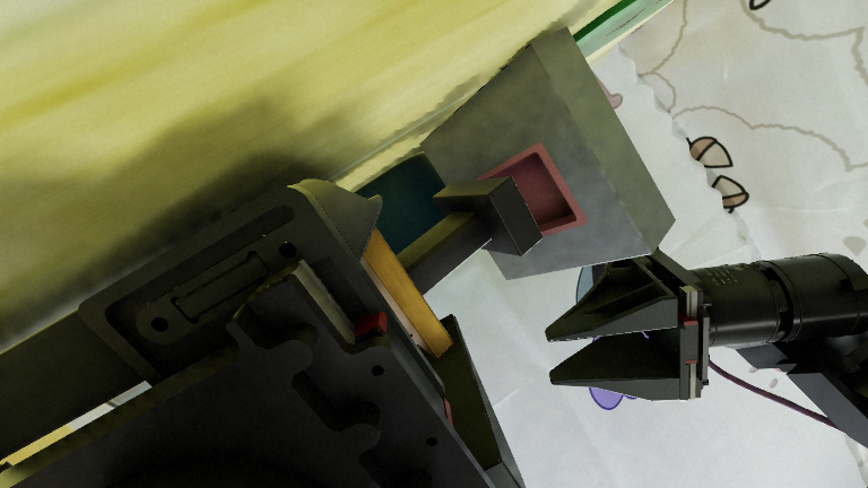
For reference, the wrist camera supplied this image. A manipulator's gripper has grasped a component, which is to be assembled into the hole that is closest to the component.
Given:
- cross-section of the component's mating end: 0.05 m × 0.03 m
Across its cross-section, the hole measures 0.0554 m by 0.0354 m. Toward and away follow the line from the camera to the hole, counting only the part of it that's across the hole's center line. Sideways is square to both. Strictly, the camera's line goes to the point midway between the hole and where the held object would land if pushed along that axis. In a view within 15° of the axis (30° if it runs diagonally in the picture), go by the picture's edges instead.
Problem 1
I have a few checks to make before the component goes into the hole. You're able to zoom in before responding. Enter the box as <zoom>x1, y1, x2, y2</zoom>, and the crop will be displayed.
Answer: <zoom>290, 120, 620, 450</zoom>
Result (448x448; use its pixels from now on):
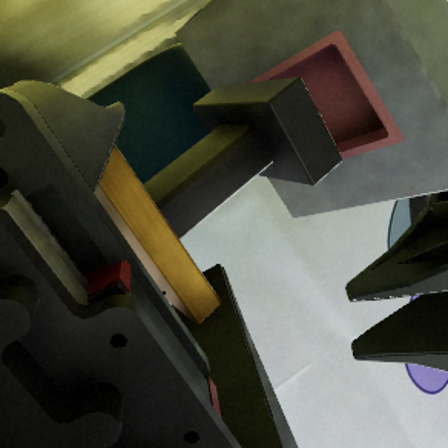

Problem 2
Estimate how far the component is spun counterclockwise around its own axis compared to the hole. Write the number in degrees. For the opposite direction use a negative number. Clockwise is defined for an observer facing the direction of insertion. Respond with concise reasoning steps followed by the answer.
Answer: Across its leading end, its midline runs from [255, 80] to [295, 154]
Matched to the hole, that would run from [250, 81] to [300, 154]
So it's rolled about 11° clockwise
=> -11

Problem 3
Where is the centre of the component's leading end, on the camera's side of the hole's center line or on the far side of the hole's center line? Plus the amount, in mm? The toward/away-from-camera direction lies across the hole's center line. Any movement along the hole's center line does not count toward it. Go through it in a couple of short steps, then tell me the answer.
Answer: Leading end at [275, 118], hole at [303, 115]
Gap along the axis ≈ 16.8 mm
Pushed straight in, it lands at [304, 96]
Its miss has a component of 12.5 px towards the camera
Scale that way ≈ 2.04 px/mm
Offset = 12.5 / 2.04 = 6.1 mm
=> camera's side, 6.1 mm

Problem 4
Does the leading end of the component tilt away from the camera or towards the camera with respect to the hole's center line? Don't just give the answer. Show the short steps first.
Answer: If it were straight, the component would be seen about 48° from end-on
It's seen about 62° from end-on
Its tail end leans 62 - 48 = 14° away from the camera, so its leading end points towards the camera
=> towards

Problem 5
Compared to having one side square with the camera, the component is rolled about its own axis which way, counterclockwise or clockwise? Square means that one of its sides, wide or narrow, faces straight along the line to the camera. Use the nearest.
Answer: clockwise

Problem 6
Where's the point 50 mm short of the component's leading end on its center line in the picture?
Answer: [161, 210]

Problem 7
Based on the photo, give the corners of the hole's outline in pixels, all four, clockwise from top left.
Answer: [234, 98], [333, 42], [390, 136], [280, 171]

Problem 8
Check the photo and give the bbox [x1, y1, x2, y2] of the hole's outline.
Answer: [234, 42, 390, 171]

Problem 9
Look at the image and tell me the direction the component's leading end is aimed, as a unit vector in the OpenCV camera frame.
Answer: [0.75, -0.59, 0.30]

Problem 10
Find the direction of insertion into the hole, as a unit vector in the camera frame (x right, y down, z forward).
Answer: [0.67, -0.52, 0.53]

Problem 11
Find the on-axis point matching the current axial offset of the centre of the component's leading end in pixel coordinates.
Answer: [276, 138]

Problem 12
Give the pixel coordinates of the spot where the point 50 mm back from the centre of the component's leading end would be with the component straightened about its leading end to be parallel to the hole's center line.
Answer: [172, 201]
